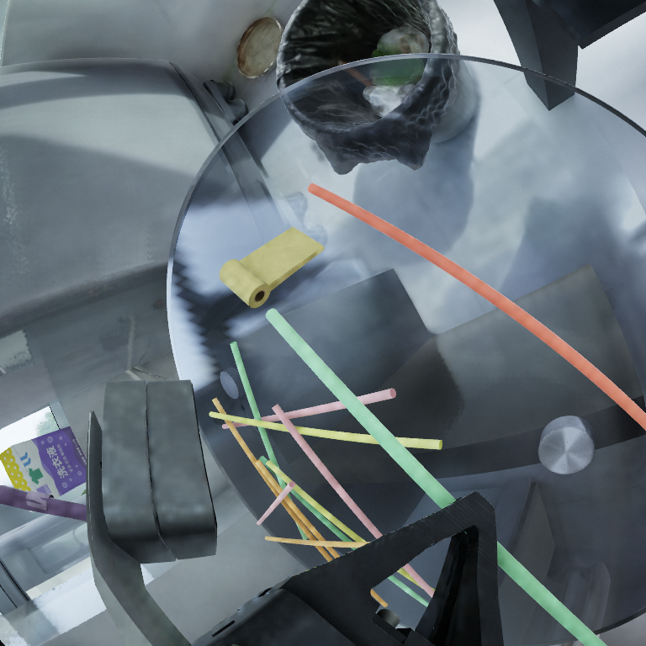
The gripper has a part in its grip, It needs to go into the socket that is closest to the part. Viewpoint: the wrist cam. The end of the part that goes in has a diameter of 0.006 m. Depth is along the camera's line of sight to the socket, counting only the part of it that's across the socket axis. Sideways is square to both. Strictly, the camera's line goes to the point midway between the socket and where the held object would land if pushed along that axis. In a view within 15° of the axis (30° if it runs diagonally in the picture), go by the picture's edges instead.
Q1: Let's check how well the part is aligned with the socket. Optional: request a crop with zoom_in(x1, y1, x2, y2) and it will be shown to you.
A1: zoom_in(190, 270, 320, 400)
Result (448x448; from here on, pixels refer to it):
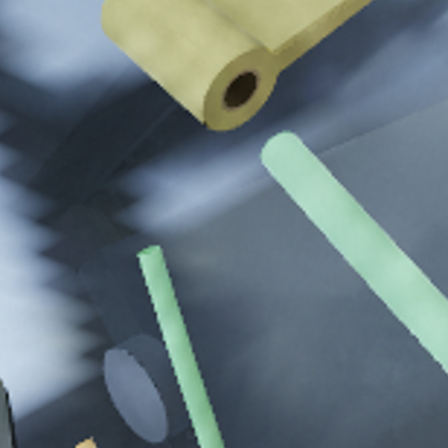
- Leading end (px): (279, 149)
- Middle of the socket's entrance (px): (240, 90)
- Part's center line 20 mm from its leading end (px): (361, 241)
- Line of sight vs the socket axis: 56°
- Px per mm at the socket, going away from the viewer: 3.6
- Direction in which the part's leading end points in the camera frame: [-0.62, -0.61, 0.49]
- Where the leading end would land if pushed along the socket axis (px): (200, 81)
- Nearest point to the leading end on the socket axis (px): (318, 155)
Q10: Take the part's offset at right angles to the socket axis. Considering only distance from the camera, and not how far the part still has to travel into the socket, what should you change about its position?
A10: Move it farther from the camera
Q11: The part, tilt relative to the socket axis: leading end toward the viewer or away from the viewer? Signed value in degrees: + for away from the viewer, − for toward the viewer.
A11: 6
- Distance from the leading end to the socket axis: 10.2 mm
